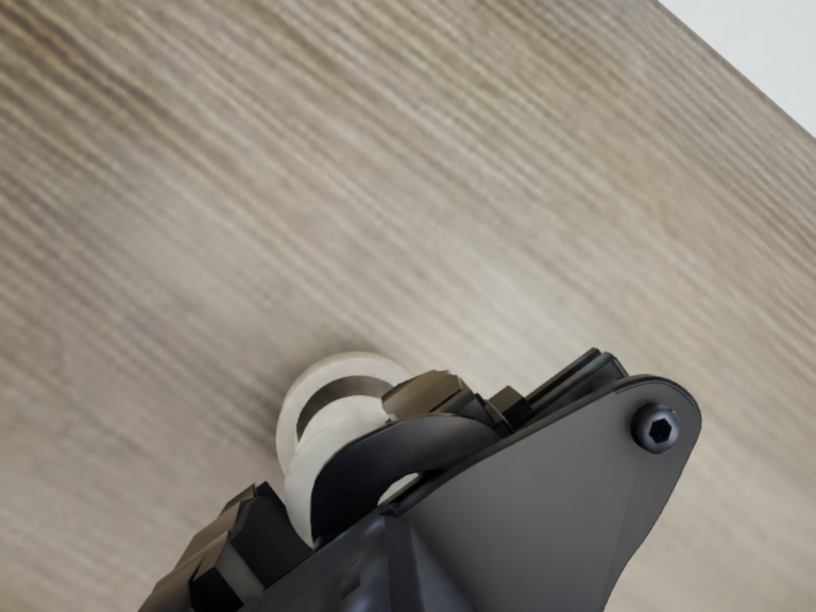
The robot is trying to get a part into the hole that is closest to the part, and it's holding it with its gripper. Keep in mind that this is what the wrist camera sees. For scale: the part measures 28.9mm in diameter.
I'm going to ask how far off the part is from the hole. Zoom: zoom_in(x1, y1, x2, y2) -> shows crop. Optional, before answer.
zoom_in(210, 300, 490, 580)
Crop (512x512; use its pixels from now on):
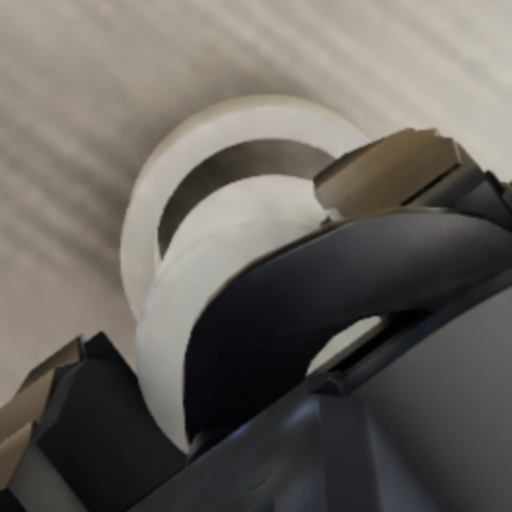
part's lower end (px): [273, 284]
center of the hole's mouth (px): [270, 253]
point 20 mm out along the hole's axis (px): [280, 290]
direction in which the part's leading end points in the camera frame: [-0.05, -0.04, 1.00]
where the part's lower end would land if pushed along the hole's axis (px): [269, 265]

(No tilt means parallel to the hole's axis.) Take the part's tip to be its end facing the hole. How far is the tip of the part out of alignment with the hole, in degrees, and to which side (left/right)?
4 degrees, right

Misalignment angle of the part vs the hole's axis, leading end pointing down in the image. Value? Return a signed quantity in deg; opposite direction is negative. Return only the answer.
+1

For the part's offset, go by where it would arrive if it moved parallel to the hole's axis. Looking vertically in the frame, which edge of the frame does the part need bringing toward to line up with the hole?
The top edge
